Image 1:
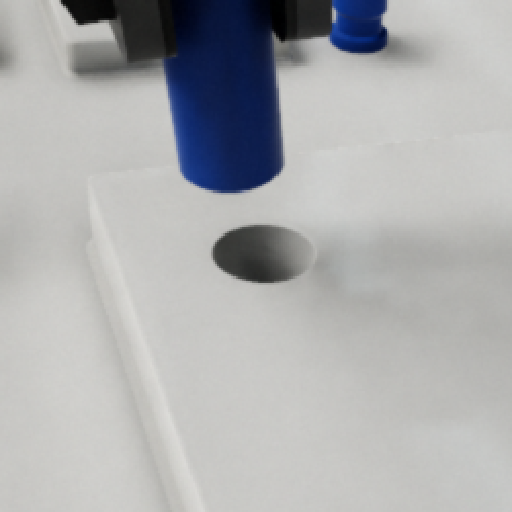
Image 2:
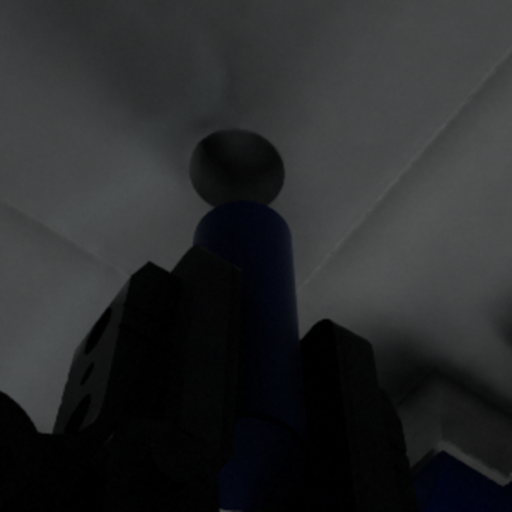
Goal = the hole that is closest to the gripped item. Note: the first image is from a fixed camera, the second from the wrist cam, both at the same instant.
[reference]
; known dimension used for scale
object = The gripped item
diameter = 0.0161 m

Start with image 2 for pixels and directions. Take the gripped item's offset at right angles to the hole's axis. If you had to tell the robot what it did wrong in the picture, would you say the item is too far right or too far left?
I'd say it's too far right.
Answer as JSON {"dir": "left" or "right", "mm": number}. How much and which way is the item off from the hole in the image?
{"dir": "right", "mm": 3.7}
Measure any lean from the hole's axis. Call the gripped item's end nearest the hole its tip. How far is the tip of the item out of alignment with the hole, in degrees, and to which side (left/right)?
6 degrees, left
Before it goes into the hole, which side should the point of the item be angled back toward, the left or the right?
It should be angled back toward the right.
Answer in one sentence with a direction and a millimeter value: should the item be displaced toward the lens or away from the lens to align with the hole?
It should be displaced 3.1 mm toward the lens.
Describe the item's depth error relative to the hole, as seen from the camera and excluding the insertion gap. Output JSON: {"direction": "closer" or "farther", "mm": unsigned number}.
{"direction": "farther", "mm": 3.1}
